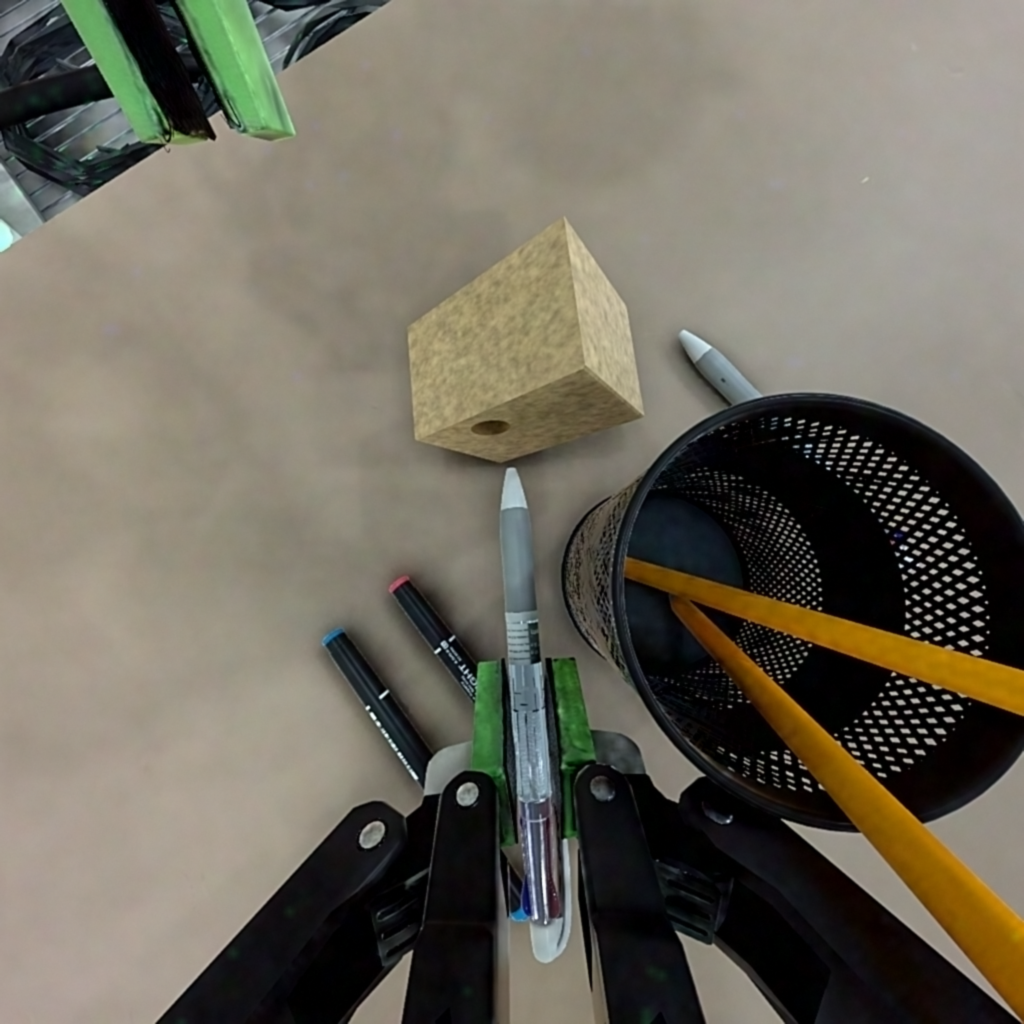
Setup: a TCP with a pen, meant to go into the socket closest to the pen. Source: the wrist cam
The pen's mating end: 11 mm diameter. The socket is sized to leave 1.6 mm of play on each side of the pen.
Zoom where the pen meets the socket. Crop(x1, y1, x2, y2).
crop(420, 390, 620, 590)
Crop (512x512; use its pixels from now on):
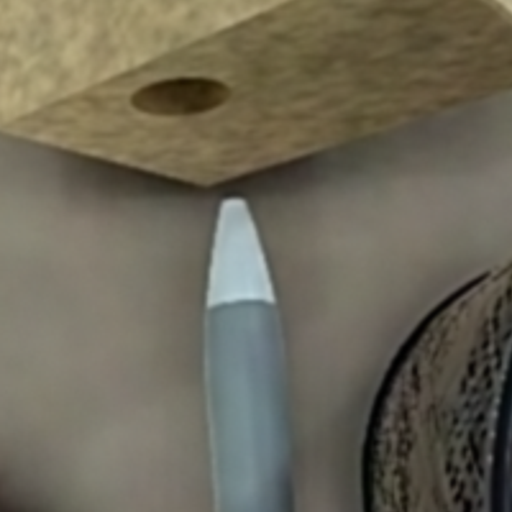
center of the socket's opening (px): (180, 97)
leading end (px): (233, 202)
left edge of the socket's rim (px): (130, 102)
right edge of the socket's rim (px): (231, 92)
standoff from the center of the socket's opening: 14 mm
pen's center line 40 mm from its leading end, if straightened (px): (264, 486)
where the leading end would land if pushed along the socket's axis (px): (223, 106)
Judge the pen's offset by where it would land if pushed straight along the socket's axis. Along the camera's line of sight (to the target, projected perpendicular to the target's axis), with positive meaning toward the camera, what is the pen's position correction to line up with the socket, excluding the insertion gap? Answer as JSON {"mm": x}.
{"mm": 5}
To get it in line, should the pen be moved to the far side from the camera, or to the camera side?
To the camera side, 5 mm.
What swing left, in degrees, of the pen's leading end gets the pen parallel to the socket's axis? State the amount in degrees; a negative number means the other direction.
2.3
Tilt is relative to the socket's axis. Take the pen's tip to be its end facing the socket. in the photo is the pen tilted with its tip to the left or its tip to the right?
right
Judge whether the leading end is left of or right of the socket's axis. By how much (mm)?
right, 6 mm
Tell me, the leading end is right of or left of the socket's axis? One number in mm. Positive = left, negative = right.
-6
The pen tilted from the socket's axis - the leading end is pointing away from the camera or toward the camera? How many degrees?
away, 4.2°
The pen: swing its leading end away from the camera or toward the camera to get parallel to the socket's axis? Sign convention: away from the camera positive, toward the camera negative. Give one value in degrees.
-4.2
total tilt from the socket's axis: 4.7°
